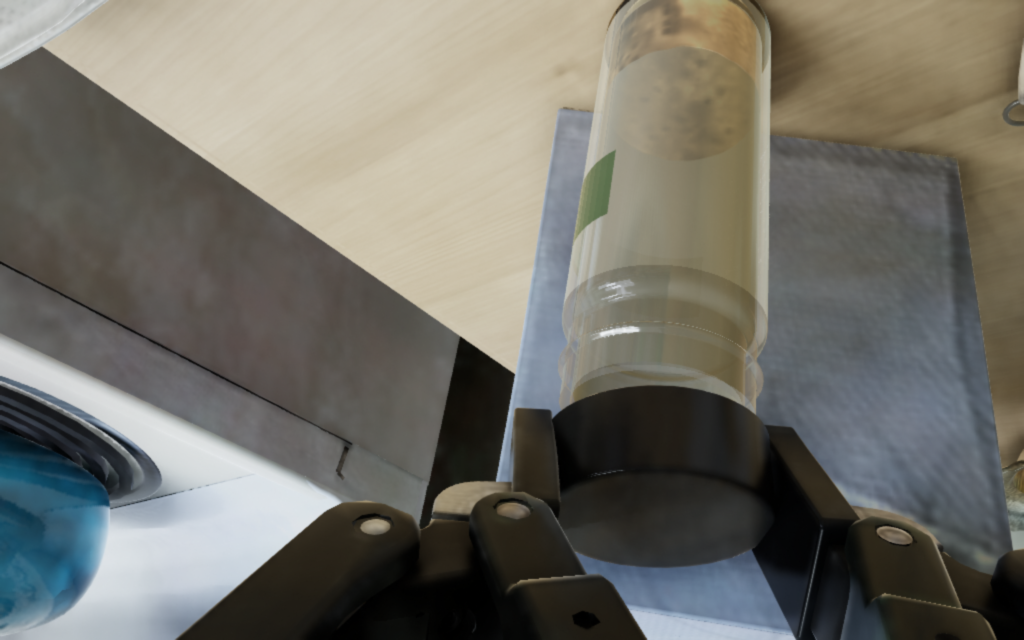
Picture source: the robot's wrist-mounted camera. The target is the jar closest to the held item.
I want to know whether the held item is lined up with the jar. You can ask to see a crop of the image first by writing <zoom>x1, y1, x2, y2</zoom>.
<zoom>490, 300, 830, 640</zoom>
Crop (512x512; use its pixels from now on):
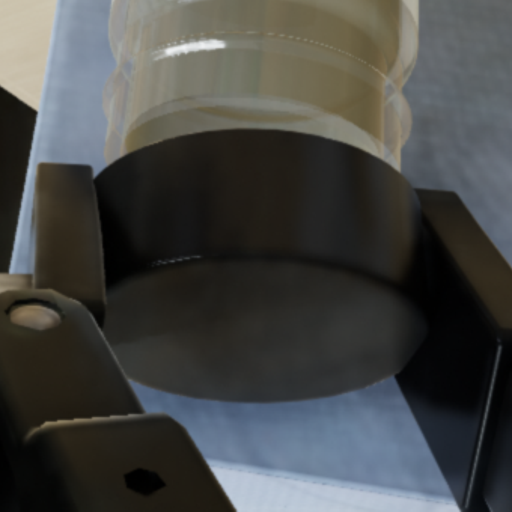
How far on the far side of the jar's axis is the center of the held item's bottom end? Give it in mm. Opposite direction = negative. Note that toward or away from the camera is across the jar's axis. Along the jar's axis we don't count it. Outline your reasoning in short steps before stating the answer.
Leading end at (246, 218), jar at (248, 170)
Gap along the axis ≈ 5.6 mm
Pushed straight on, it lands at (250, 177)
Its miss has a component of 7.1 px to the far side
Scale that way ≈ 3.55 px/mm
Offset = 7.1 / 3.55 = 2.0 mm
So: +2.0
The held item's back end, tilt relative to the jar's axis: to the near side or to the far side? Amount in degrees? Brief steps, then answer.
Leading end at (246, 218)
10 mm back along its center line: (249, 292)
If it were straight, that would be at (240, 295)
The difference has a component of 2.8 px to the near side
At about 3.09 px/mm, that's 2.8 / 3.09 = 0.9 mm
Its back end leans asin(0.9 / 10) = 5° that way, so its leading end points to the far side
So: 5° to the near side
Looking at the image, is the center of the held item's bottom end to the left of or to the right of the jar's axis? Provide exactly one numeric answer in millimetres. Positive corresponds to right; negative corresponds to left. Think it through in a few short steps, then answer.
Leading end at (246, 218), jar at (248, 170)
Gap along the axis ≈ 5.6 mm
Pushed straight on, it lands at (250, 177)
Its miss has a component of 1.9 px right
Scale that way ≈ 8.11 px/mm
Offset = 1.9 / 8.11 = 0.2 mm
So: +0.2
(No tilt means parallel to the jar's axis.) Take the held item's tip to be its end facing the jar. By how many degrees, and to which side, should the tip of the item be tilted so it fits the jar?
5° to the right
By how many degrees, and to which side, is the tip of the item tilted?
5° to the left
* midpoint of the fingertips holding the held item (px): (232, 243)
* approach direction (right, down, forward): [0.16, -0.84, 0.52]
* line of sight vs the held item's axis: 61°
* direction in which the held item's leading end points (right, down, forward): [0.07, -0.79, 0.60]
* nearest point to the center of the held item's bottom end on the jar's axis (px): (245, 211)
